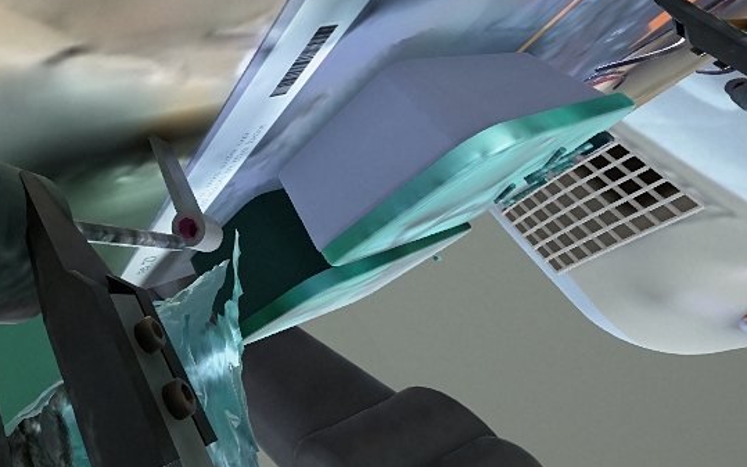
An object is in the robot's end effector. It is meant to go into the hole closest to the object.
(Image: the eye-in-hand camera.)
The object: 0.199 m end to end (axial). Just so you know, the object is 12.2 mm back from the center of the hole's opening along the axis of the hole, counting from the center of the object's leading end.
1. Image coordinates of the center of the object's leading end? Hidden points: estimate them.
(178, 243)
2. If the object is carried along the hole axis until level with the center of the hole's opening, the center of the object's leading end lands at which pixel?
(189, 246)
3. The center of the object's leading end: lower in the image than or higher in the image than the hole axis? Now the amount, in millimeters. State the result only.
7 mm lower
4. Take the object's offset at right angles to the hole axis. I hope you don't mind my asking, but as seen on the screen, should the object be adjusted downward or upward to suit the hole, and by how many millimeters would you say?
Upward, 7 mm
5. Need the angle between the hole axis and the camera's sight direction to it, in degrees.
23.0
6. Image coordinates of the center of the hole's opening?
(188, 227)
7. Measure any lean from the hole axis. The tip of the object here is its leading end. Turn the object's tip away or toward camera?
away
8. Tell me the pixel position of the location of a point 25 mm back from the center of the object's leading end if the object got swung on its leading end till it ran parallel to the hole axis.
(152, 236)
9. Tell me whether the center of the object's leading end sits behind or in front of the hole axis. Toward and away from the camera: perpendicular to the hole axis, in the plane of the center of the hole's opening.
in front
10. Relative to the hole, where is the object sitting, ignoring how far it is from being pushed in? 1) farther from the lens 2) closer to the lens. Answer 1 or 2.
2
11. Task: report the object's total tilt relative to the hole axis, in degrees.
1.9
